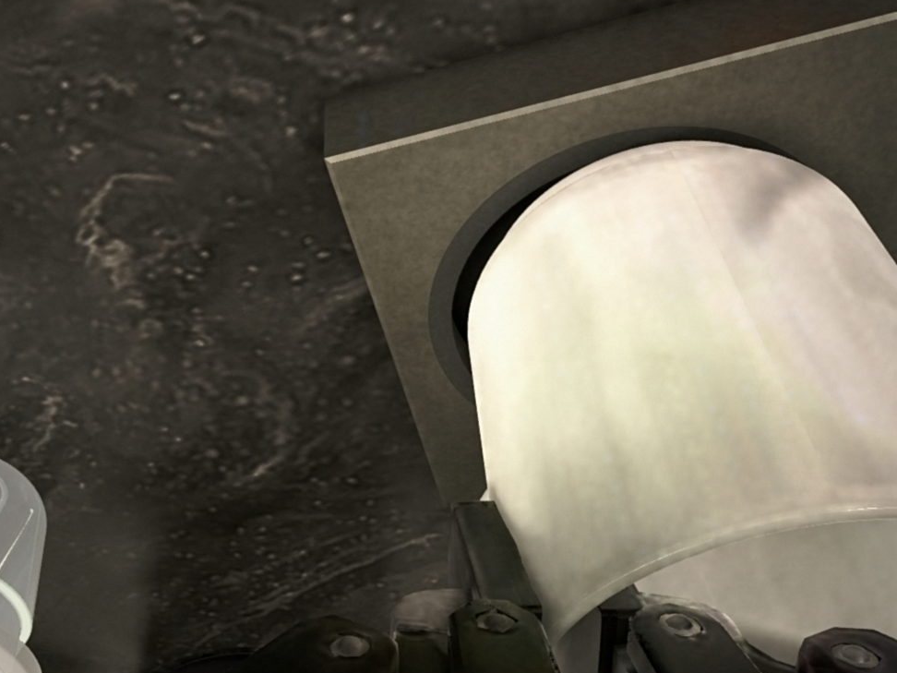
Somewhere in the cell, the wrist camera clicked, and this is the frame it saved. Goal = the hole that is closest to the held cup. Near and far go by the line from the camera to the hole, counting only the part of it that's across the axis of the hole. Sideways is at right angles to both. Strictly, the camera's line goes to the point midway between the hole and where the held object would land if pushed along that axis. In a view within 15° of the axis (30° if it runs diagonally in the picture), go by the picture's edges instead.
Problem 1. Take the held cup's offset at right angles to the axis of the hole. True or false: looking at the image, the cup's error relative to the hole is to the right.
True
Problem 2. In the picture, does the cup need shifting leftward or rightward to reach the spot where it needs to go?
It needs shifting leftward.
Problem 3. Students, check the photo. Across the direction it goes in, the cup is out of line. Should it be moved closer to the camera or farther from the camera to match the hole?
Farther
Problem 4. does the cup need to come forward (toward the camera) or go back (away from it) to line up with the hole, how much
back, 8 mm
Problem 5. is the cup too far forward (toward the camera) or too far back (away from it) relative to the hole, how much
too far forward, 8 mm
